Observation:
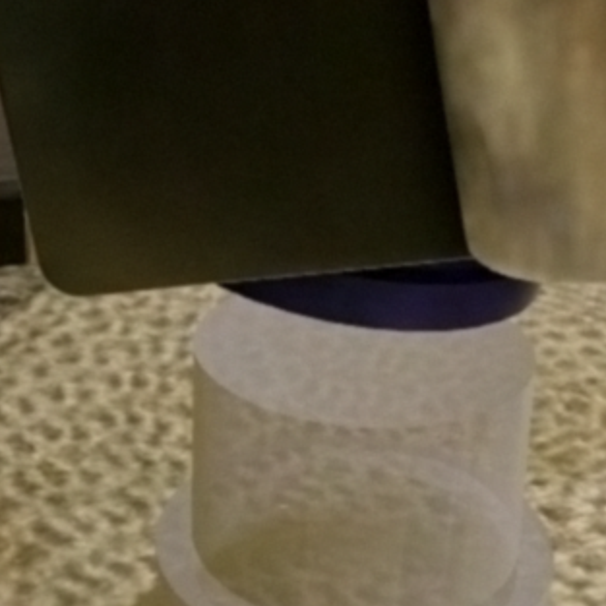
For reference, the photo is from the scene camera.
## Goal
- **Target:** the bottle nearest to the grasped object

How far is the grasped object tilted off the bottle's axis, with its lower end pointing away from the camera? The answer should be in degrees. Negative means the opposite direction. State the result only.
1.2
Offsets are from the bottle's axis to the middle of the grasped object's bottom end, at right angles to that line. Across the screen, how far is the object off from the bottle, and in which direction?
2 mm to the left
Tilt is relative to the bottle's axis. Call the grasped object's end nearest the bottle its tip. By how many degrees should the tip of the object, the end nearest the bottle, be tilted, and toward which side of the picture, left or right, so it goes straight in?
7.9° to the right
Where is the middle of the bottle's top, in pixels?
(365, 341)
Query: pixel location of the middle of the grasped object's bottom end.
(340, 233)
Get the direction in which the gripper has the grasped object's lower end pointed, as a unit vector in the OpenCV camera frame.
[-0.22, 0.92, 0.32]
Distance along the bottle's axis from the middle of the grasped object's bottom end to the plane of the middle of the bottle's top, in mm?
9 mm
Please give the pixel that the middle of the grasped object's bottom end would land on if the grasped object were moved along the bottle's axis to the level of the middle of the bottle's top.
(333, 337)
